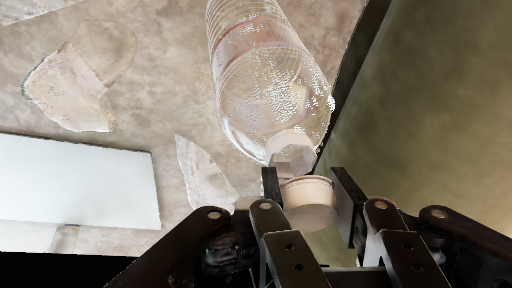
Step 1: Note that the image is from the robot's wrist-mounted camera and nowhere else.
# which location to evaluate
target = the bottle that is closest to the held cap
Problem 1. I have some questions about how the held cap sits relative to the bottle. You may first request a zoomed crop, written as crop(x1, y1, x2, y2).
crop(230, 110, 370, 250)
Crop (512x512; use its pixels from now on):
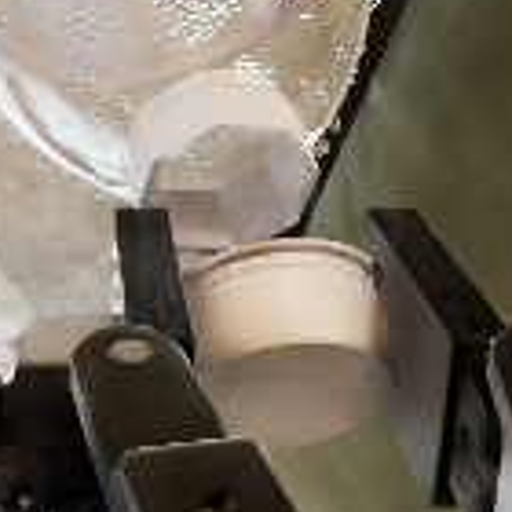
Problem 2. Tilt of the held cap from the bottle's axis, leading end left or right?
right
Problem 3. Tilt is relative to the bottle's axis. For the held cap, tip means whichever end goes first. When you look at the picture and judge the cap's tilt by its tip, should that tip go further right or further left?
The tip should go further left.
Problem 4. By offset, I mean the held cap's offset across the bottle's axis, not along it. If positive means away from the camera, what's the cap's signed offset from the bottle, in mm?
+10.8 mm
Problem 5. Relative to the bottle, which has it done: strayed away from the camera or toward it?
away
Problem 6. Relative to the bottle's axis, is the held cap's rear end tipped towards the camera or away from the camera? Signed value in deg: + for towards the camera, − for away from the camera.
-6
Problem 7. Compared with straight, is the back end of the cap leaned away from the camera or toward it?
Away from the camera
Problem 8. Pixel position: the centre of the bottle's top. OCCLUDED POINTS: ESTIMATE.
(227, 193)
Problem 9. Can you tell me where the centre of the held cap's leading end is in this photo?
(268, 305)
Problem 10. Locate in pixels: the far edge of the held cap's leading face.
(288, 361)
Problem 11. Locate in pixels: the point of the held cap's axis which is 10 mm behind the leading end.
(283, 372)
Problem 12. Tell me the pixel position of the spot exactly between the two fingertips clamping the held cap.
(260, 276)
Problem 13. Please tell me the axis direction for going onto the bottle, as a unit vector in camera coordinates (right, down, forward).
[-0.15, -0.65, 0.75]
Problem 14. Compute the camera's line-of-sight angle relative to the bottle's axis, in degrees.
46°
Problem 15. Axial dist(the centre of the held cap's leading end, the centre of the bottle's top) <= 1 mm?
no
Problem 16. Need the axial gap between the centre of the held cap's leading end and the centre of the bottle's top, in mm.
11.2 mm
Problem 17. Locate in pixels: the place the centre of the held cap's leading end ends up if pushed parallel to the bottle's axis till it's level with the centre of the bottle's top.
(247, 243)
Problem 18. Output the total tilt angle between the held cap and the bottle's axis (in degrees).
8°
